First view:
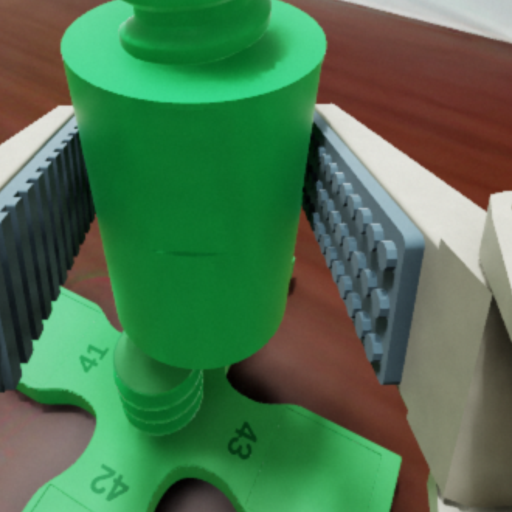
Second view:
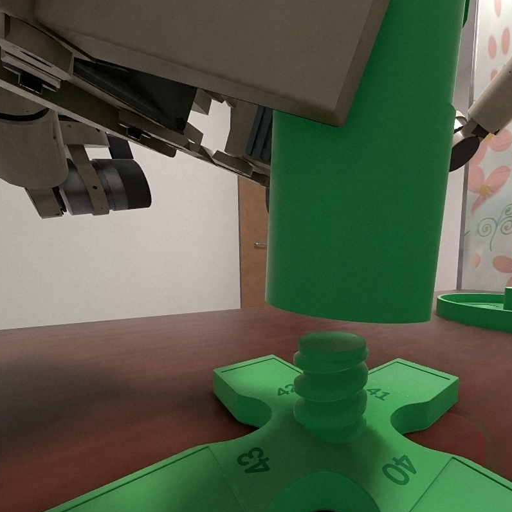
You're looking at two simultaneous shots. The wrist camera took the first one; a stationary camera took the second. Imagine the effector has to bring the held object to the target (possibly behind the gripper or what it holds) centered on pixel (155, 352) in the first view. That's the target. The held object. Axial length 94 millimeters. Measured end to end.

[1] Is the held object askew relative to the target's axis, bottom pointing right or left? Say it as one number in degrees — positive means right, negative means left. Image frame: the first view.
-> -0.2
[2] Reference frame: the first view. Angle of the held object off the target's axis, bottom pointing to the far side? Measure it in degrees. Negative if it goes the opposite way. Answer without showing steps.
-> -3.5
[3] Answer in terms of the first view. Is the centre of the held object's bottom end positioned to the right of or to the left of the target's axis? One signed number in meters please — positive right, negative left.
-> 0.0130
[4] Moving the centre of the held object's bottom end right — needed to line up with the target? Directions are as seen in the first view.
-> no
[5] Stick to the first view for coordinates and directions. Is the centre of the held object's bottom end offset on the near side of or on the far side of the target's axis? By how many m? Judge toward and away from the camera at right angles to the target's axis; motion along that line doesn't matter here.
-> 0.0074 m to the far side
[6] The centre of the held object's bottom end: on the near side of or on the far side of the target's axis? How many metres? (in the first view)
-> 0.0074 m to the far side
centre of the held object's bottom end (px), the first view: (201, 290)
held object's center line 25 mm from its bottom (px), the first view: (199, 219)
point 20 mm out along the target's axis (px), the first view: (148, 309)
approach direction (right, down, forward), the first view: [-0.01, 0.71, 0.70]
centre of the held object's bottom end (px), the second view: (351, 302)
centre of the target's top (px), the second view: (332, 340)
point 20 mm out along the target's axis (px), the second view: (333, 276)
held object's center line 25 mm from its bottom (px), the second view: (359, 200)
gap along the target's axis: 0.0141 m
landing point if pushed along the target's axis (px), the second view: (349, 356)
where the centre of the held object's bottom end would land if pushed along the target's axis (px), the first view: (202, 320)
